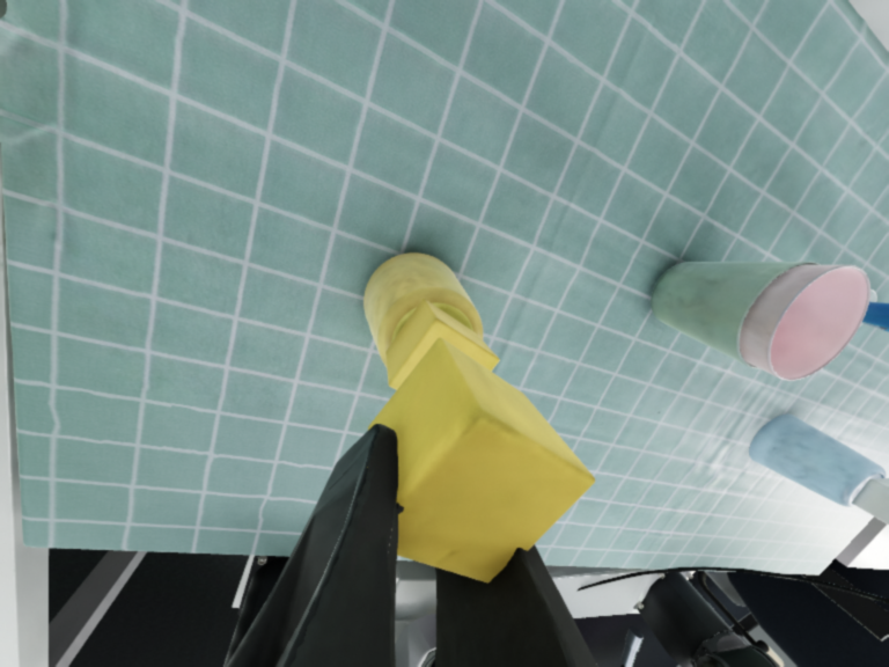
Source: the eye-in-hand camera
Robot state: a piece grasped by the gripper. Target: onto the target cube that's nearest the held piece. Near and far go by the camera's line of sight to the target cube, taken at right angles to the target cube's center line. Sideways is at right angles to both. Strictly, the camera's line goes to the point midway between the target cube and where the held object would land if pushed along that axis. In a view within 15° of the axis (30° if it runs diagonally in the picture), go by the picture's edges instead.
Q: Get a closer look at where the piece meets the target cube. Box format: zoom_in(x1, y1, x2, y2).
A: zoom_in(230, 280, 600, 650)
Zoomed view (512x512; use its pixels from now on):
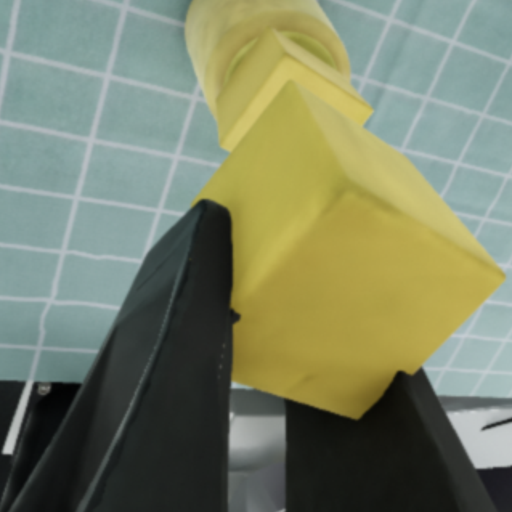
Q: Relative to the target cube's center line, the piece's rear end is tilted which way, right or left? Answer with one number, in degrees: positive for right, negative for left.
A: 0
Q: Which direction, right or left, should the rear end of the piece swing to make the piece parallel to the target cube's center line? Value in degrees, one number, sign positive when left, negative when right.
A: 0
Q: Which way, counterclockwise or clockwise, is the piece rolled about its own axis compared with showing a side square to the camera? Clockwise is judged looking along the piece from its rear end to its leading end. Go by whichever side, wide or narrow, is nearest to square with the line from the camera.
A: counterclockwise
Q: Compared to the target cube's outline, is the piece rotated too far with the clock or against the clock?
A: with
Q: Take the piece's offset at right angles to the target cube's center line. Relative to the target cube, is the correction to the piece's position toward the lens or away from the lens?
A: Away from the lens
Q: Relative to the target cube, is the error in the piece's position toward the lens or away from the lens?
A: Toward the lens
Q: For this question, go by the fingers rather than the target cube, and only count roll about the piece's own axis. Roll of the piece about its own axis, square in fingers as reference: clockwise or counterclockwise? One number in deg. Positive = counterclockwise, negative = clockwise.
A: -1
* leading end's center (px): [302, 179]
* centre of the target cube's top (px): [299, 128]
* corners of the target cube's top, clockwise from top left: [285, 51], [376, 110], [310, 194], [217, 147]
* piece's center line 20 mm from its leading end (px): [328, 246]
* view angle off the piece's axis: 37°
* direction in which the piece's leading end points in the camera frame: [-0.21, -0.35, 0.91]
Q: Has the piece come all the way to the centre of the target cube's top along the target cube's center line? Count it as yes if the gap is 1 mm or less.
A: no
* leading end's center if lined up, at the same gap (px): [332, 197]
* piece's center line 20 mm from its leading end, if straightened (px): [328, 244]
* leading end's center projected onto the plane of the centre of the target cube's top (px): [276, 112]
